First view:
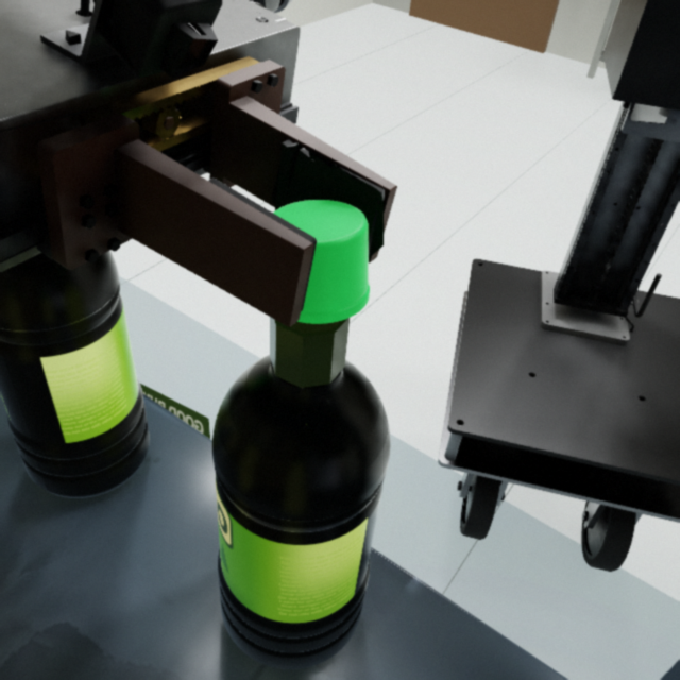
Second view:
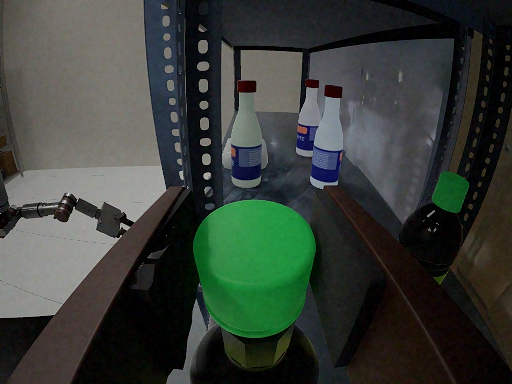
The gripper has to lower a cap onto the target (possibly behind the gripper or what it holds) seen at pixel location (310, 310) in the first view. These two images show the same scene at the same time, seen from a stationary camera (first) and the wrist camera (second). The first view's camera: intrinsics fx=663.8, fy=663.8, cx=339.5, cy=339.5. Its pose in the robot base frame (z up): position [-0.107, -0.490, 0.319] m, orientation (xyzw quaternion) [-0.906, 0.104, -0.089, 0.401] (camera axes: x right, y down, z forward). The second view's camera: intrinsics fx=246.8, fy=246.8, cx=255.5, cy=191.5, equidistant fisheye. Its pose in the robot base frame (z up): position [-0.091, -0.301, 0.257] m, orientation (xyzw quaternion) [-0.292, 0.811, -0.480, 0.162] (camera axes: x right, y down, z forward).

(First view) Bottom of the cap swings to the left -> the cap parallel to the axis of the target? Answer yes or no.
yes
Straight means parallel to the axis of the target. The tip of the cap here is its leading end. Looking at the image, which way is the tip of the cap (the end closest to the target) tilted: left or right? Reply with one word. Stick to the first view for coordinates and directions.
right
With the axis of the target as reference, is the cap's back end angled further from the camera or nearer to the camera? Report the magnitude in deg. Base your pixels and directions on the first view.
further, 4.8°
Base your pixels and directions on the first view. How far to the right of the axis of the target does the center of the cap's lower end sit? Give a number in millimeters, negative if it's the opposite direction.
2
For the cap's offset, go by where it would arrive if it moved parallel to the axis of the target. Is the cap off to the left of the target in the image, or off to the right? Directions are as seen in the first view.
It's off to the right.
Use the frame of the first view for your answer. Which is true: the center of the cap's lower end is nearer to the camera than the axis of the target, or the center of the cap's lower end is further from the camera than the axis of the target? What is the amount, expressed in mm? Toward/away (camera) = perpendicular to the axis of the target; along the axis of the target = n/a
nearer, 1 mm
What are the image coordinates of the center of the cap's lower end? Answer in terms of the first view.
(319, 295)
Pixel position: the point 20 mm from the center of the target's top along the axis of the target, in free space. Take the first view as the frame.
(313, 257)
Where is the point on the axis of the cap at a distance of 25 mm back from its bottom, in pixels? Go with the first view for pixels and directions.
(317, 219)
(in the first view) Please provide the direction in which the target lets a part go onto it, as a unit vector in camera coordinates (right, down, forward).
[-0.08, 0.75, 0.66]
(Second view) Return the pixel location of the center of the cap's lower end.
(254, 292)
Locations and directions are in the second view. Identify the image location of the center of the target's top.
(257, 310)
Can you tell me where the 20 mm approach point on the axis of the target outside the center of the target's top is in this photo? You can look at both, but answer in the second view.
(258, 268)
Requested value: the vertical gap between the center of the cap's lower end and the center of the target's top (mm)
7 mm
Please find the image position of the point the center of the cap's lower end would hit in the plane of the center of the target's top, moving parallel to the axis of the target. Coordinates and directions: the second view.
(254, 304)
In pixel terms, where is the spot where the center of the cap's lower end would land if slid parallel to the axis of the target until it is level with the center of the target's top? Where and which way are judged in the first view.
(317, 312)
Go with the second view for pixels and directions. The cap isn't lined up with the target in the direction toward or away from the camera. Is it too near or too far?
Too far
